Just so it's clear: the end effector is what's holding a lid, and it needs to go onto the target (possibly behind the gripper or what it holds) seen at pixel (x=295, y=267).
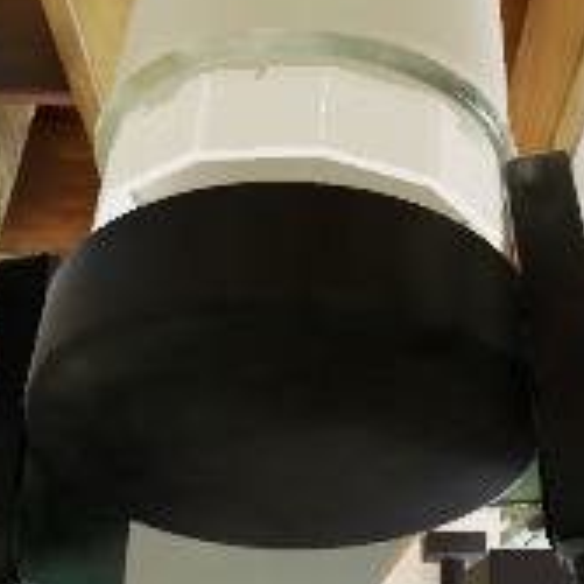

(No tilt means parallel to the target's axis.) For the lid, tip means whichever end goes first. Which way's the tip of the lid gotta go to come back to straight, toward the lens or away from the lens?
Toward
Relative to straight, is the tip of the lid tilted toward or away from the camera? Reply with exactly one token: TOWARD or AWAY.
AWAY
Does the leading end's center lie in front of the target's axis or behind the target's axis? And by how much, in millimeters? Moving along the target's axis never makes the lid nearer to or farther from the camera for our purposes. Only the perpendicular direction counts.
behind, 1.0 mm
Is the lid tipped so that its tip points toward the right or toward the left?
Its tip points toward the left.
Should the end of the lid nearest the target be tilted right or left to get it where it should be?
right
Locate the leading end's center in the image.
(289, 347)
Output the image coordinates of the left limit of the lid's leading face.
(49, 329)
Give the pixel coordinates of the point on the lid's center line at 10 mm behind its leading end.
(285, 431)
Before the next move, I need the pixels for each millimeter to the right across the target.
9.3
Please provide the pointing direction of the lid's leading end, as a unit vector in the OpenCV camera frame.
[0.00, -0.70, 0.72]
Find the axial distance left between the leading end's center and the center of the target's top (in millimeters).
8.9 mm
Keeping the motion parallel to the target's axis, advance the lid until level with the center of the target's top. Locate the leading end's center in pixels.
(295, 271)
